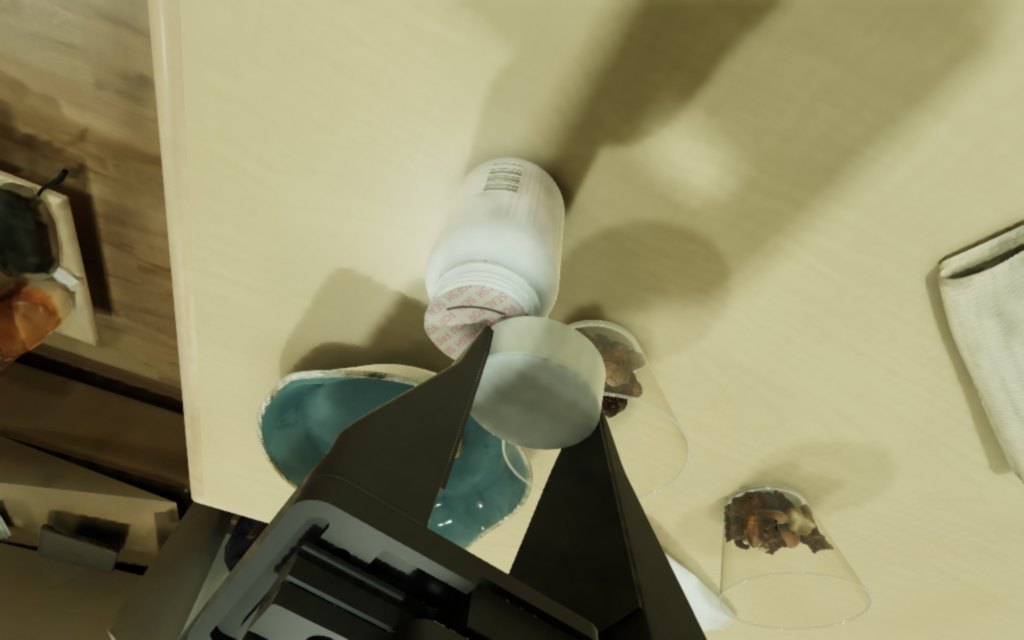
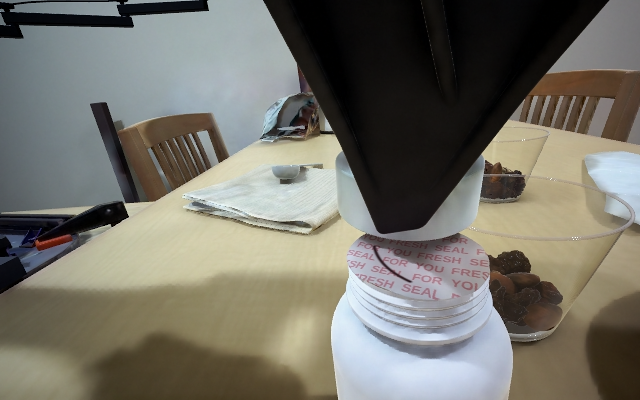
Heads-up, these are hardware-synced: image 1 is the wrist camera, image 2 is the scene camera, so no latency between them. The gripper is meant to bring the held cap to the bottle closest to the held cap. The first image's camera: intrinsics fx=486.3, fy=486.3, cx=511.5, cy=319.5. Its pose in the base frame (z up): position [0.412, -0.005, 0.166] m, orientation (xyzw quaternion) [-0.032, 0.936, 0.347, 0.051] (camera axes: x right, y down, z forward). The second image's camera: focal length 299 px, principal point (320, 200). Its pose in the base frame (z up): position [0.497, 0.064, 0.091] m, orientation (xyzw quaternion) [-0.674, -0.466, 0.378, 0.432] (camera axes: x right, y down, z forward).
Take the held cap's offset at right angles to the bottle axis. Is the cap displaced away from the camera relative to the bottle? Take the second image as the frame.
Yes
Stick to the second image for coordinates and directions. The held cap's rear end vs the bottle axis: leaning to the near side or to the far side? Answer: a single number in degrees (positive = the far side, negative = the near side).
-6.3
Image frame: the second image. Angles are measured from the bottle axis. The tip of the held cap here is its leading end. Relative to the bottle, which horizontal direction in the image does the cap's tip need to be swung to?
Right
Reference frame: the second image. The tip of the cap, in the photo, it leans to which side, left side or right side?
left
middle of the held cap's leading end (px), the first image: (538, 367)
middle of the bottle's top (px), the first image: (479, 331)
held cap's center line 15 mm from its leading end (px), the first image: (529, 401)
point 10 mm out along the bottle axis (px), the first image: (474, 352)
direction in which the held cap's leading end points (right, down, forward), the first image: [0.24, -0.62, 0.75]
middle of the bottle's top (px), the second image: (416, 252)
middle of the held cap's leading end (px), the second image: (403, 203)
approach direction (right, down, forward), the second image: [0.11, 0.93, 0.34]
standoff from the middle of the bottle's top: 5 mm
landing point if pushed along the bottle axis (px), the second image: (403, 217)
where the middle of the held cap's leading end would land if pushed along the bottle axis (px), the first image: (540, 356)
